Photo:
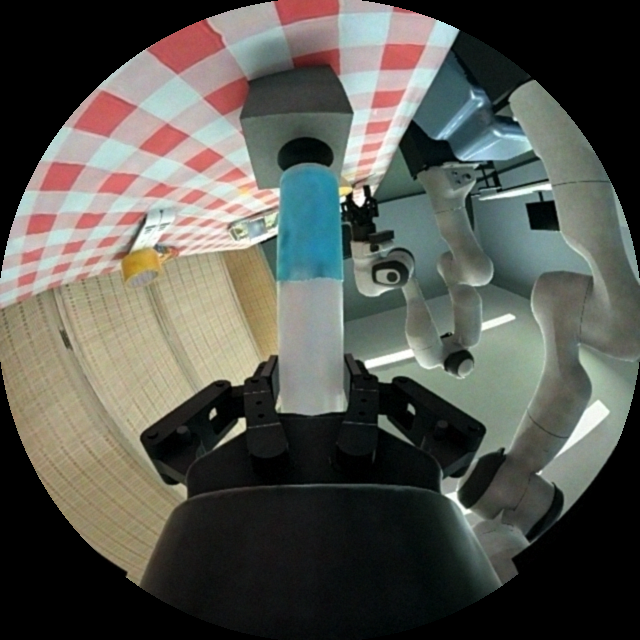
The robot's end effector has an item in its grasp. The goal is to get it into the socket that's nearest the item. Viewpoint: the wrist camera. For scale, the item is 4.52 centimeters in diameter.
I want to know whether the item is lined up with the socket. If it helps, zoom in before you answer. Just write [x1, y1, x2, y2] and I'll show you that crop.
[180, 80, 490, 390]
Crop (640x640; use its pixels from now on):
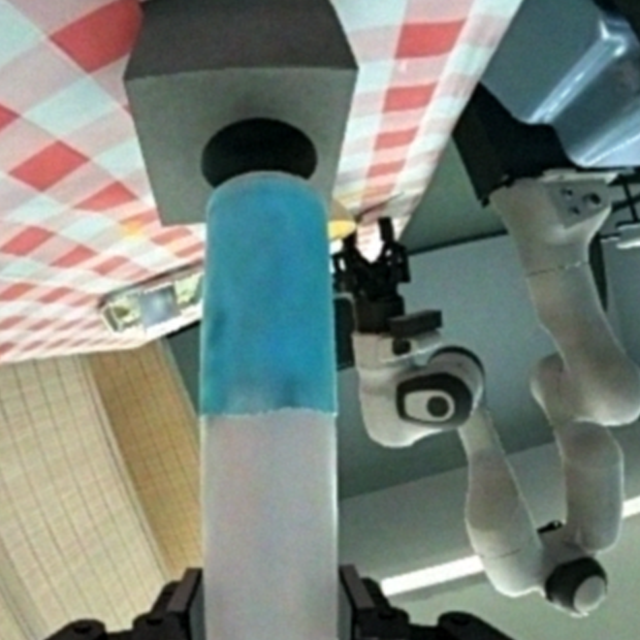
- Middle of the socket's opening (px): (258, 162)
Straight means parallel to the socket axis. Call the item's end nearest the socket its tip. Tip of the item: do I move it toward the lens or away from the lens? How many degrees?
Away from the lens, 7°
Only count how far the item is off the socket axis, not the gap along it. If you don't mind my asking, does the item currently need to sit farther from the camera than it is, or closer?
closer
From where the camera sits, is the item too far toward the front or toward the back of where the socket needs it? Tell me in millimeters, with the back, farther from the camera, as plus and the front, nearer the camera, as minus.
+5.1 mm
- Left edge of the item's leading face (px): (210, 205)
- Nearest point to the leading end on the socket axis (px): (260, 194)
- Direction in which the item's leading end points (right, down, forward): [-0.02, -1.00, 0.00]
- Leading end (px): (267, 202)
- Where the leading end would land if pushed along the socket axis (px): (264, 170)
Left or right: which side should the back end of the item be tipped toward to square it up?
Right
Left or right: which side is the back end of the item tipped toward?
Left
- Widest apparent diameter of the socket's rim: 117 px
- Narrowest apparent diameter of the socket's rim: 81 px
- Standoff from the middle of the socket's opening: 19.4 mm
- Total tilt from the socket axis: 8 degrees
